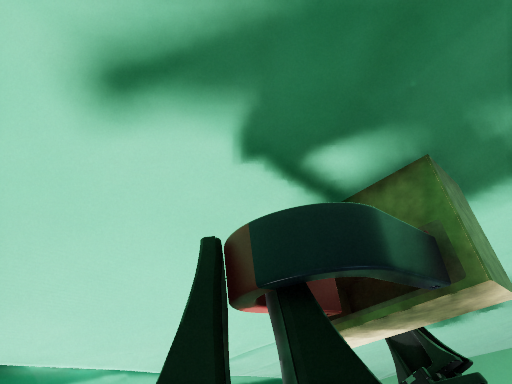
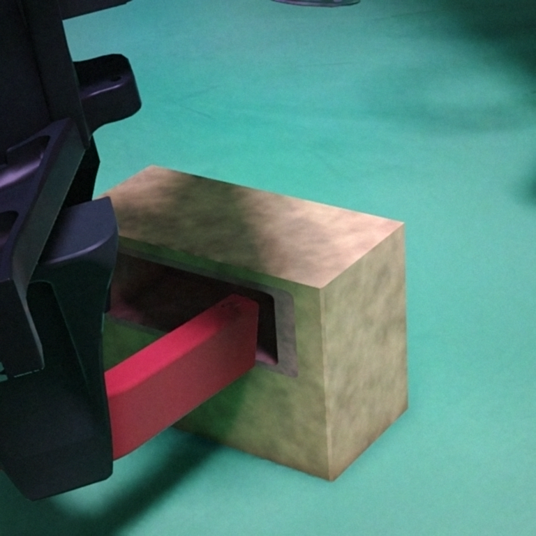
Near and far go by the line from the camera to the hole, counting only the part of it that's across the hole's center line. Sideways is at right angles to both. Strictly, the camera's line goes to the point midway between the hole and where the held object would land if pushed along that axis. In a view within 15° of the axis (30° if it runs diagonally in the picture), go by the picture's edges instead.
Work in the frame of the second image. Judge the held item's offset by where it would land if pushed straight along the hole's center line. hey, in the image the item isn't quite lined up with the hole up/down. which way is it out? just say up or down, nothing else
up

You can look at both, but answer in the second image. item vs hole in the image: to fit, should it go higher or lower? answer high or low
low

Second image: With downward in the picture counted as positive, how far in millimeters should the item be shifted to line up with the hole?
+3 mm

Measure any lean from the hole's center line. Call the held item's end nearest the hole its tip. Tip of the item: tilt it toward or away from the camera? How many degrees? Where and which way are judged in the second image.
Toward, 3°

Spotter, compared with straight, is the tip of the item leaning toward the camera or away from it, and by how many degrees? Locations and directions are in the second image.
Away from the camera, 3°

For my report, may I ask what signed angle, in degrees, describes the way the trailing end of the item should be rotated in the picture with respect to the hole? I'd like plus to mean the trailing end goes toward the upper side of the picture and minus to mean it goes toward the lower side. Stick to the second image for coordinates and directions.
-3°

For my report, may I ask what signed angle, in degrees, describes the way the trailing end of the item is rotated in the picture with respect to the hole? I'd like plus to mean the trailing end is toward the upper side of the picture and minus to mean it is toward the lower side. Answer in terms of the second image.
+3°

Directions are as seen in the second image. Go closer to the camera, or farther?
Closer.

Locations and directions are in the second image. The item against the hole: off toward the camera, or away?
away

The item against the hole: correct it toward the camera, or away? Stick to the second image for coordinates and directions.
toward the camera

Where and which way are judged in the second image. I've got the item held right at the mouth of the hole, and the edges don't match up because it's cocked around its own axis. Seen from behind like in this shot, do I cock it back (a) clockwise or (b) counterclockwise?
b
